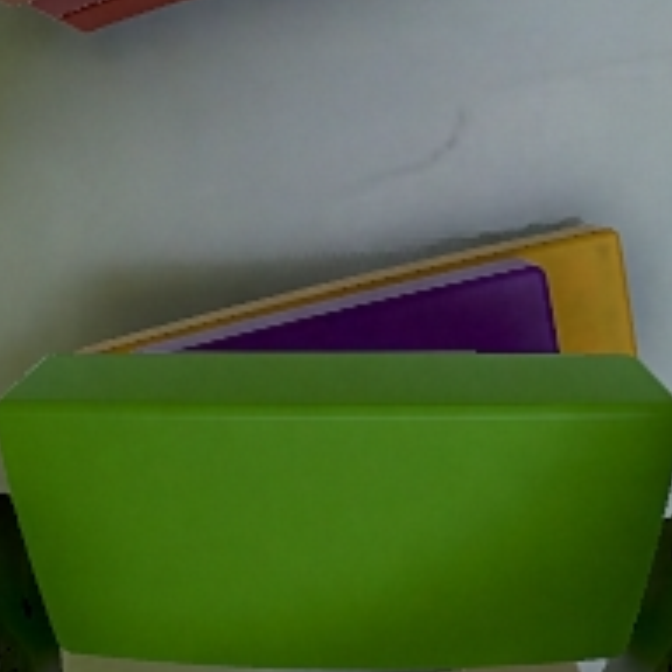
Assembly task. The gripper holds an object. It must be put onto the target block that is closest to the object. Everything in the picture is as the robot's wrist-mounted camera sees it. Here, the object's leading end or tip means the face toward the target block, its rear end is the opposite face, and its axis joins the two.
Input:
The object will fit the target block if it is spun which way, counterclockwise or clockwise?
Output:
counterclockwise
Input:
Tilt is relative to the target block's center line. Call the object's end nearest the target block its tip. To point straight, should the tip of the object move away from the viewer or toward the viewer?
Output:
away
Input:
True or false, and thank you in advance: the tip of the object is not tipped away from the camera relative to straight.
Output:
True
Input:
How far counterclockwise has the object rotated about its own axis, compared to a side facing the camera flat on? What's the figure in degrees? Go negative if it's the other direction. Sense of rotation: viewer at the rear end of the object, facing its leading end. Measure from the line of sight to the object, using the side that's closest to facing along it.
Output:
4
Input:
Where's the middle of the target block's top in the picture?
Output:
[342, 425]
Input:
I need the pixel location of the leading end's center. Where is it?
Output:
[339, 484]
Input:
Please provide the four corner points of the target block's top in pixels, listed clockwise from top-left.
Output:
[97, 369], [548, 261], [581, 475], [167, 564]
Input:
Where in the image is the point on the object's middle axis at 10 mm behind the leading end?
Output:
[335, 541]
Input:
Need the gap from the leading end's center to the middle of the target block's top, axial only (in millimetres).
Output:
20 mm
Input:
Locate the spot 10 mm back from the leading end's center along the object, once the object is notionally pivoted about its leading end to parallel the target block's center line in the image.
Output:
[335, 529]
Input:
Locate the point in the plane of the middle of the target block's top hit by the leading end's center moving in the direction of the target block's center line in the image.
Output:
[343, 422]
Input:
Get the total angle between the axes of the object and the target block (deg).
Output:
8 degrees
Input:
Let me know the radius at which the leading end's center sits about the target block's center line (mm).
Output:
0 mm
